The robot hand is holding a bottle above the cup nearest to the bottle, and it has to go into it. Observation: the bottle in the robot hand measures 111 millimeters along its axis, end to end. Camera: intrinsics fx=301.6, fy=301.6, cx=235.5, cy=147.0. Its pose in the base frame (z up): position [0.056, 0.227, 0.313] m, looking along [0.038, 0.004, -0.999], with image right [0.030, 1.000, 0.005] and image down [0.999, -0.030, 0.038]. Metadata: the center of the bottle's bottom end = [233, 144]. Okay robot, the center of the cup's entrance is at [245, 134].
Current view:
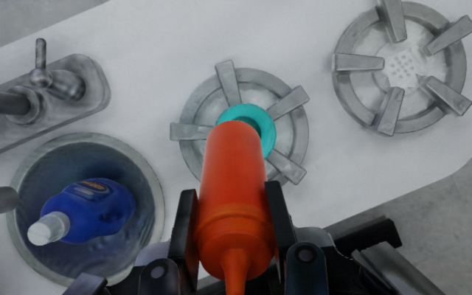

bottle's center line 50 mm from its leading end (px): [234, 191]

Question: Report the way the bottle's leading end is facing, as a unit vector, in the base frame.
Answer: [-0.46, 0.00, -0.89]

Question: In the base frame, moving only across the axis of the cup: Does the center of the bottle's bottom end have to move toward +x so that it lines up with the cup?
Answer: no

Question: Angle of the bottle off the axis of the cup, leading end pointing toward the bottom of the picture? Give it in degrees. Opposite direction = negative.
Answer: -27

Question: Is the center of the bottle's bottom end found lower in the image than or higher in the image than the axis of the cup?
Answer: lower

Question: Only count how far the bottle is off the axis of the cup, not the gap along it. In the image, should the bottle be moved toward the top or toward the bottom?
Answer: Top

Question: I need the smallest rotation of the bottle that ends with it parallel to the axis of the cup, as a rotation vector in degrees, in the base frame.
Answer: [0, -27, 0]

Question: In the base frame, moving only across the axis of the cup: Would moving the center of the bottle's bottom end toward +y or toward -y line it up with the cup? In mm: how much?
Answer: +y, 9.0 mm

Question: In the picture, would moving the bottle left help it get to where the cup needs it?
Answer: No

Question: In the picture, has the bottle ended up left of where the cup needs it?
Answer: Yes
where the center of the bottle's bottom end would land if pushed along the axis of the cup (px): [233, 143]

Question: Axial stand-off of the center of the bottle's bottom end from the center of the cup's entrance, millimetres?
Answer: Unclear when looking along the axis: probably 15 to 39 mm. A side view would settle it.
